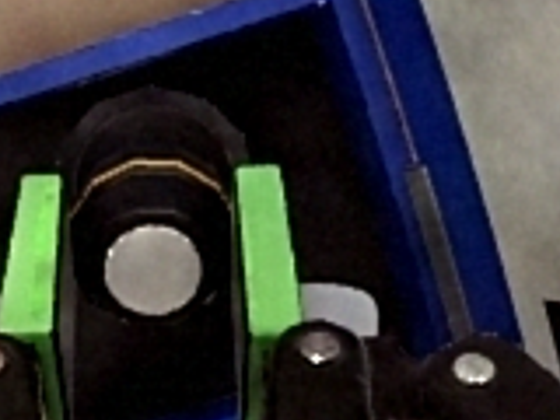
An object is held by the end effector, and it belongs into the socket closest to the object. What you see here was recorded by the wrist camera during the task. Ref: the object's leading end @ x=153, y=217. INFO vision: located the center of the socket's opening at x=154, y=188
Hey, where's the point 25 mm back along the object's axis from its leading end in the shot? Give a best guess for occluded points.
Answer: x=153, y=272

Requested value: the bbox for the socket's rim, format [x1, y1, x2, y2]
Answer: [71, 105, 236, 269]

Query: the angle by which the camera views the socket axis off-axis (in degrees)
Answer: 6 deg

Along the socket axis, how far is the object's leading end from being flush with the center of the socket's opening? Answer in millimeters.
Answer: Unclear when looking along the axis: about 0 to 19 mm. A side view would help.

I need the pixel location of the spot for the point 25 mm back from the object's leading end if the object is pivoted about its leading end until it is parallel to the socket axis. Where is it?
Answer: x=150, y=240

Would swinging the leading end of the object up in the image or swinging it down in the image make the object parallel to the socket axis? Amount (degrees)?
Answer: Down, 12 deg

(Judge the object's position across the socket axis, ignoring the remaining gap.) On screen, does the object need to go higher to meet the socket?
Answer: Yes
